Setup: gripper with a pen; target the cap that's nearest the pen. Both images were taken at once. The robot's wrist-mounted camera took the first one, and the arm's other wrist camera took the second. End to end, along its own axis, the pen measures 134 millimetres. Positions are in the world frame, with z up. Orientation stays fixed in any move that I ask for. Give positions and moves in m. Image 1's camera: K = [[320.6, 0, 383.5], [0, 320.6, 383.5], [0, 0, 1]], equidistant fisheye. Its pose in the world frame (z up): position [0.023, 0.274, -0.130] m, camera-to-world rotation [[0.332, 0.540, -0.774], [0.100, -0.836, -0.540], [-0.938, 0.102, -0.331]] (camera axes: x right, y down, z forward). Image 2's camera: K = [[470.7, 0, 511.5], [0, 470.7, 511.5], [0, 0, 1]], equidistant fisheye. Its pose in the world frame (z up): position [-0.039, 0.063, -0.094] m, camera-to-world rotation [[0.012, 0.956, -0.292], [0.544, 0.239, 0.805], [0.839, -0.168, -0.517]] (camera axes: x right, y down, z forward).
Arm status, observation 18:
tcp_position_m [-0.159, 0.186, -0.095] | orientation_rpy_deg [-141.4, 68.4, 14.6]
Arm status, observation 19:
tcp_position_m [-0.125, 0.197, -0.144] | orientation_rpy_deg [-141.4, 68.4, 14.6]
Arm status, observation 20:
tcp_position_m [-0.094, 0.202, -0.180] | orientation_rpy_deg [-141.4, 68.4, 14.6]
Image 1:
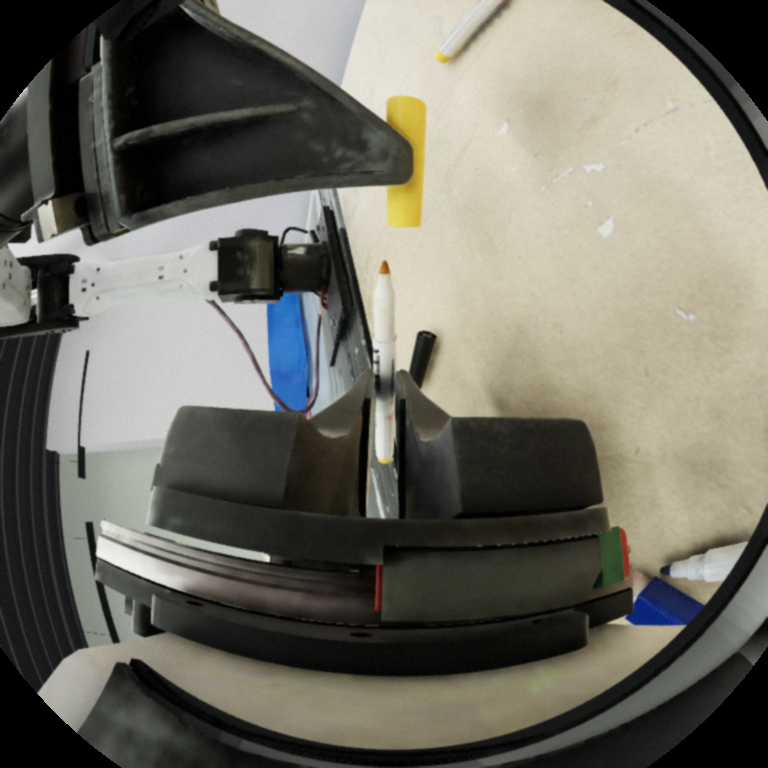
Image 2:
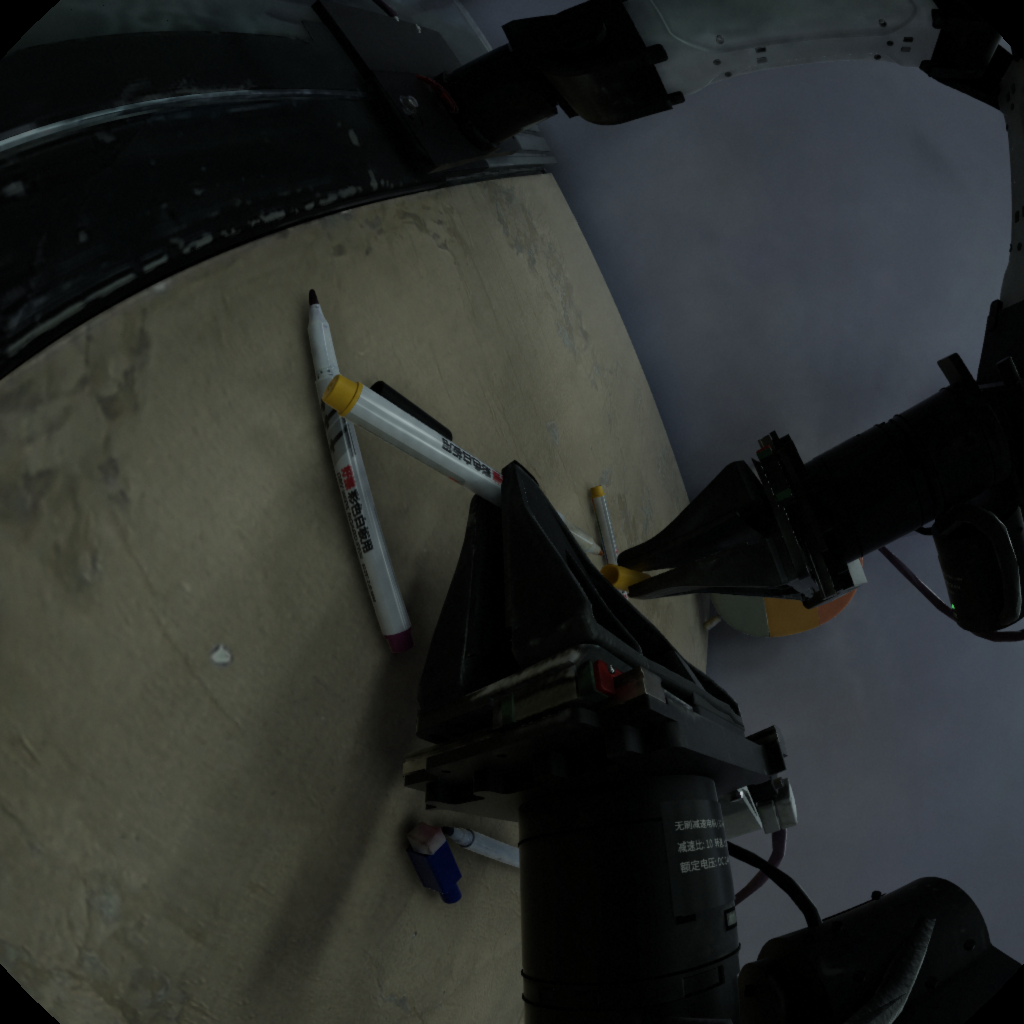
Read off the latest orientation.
[-141.4, 68.4, 14.6]

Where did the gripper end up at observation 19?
[-0.125, 0.197, -0.144]
